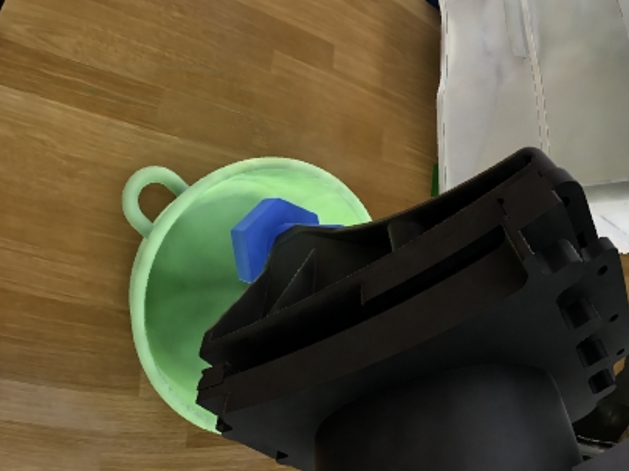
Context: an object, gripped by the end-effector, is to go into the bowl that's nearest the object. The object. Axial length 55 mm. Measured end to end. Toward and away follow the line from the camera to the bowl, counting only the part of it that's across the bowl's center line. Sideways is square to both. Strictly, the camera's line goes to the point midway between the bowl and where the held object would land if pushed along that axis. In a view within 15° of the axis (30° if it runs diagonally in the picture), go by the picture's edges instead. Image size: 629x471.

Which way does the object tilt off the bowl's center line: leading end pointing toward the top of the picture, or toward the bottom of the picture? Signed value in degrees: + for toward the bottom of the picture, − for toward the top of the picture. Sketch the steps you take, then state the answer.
Leading end at x=271, y=246
10 mm back along its center line: x=282, y=247
If it were straight, that would be at x=281, y=247
The difference has a component of 0.1 px toward the top of the picture
At about 2.04 px/mm, that's 0.1 / 2.04 = 0.0 mm
Its rear end leans asin(0.0 / 10) = 0° that way
So: 0
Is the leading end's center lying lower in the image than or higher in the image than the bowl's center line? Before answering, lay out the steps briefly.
Leading end at x=271, y=246, bowl at x=282, y=305
Gap along the axis ≈ 0.7 mm
Pushed straight in, it lands at x=270, y=245
Its miss has a component of 55.6 px toward the top of the picture
Scale that way ≈ 1.93 px/mm
Offset = 55.6 / 1.93 = 28.8 mm
So: higher
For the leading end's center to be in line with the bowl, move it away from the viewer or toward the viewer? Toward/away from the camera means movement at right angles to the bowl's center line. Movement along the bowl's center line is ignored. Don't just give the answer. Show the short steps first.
Leading end at x=271, y=246, bowl at x=282, y=305
Gap along the axis ≈ 0.7 mm
Pushed straight in, it lands at x=270, y=245
Its miss has a component of 25.5 px toward the viewer
Scale that way ≈ 1.66 px/mm
Offset = 25.5 / 1.66 = 15.4 mm
So: away
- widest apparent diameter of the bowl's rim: 269 px
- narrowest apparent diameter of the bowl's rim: 233 px
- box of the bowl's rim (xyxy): [143, 167, 382, 430]
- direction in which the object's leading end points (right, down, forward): [-0.52, 0.15, 0.84]
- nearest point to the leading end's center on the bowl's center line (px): x=282, y=306
